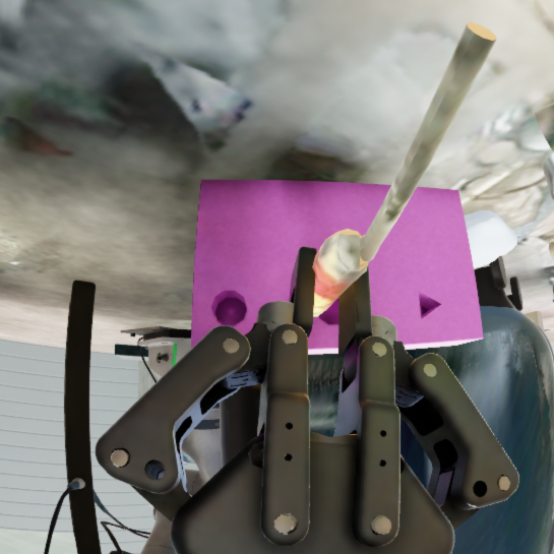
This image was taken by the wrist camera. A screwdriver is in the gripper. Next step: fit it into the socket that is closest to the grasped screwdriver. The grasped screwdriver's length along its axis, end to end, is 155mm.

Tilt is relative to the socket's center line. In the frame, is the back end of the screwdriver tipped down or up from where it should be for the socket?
up

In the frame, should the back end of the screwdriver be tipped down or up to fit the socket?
down

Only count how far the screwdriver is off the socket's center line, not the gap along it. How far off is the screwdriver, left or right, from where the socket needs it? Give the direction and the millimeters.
14 mm left

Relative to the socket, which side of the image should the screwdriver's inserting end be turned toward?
Right

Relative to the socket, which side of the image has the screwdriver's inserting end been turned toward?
Left
